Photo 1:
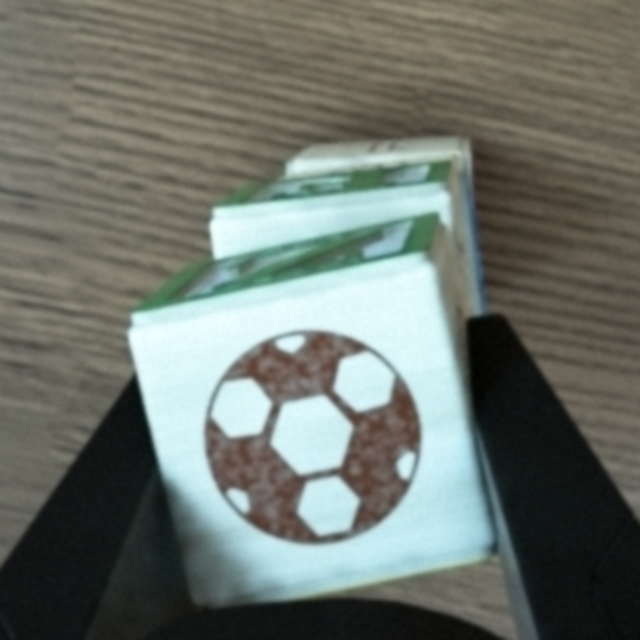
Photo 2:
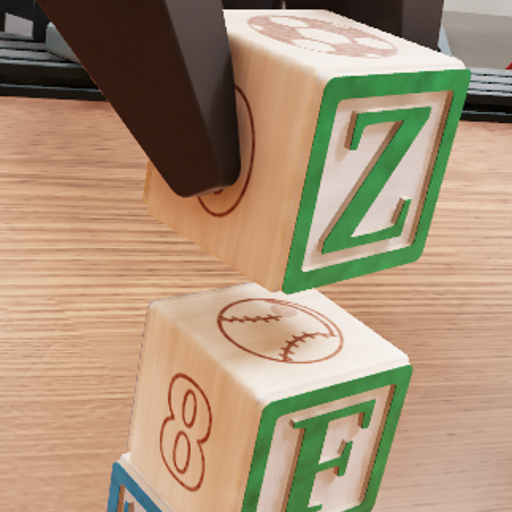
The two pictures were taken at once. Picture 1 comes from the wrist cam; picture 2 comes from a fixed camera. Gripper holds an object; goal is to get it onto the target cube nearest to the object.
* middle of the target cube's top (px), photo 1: (343, 316)
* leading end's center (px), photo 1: (343, 365)
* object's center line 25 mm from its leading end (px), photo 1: (317, 424)
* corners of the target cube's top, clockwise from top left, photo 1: (205, 208), (451, 179), (481, 423), (237, 451)
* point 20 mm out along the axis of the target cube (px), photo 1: (329, 351)
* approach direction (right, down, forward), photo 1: [0.02, -0.06, 1.00]
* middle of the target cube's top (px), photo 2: (281, 328)
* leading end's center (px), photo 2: (281, 236)
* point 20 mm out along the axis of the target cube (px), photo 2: (305, 206)
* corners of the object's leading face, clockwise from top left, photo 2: (138, 211), (284, 187), (421, 262), (277, 300)
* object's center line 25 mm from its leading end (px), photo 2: (315, 69)
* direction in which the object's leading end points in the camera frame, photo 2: [-0.18, 0.88, 0.44]
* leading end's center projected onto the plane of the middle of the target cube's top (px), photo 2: (265, 320)
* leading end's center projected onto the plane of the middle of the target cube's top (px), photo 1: (353, 339)
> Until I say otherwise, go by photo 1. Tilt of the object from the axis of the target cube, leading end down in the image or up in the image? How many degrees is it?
0 deg
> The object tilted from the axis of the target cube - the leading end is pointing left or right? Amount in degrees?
right, 1 deg
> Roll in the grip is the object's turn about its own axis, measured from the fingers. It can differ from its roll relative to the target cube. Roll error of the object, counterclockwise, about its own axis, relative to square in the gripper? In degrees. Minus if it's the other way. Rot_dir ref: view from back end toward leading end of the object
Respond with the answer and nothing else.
5
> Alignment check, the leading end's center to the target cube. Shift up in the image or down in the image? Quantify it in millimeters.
up, 2.8 mm
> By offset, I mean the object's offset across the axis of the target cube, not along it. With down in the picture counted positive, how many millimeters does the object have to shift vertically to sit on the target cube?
-2.8 mm
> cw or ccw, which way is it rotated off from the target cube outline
ccw
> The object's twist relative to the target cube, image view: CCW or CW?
CCW
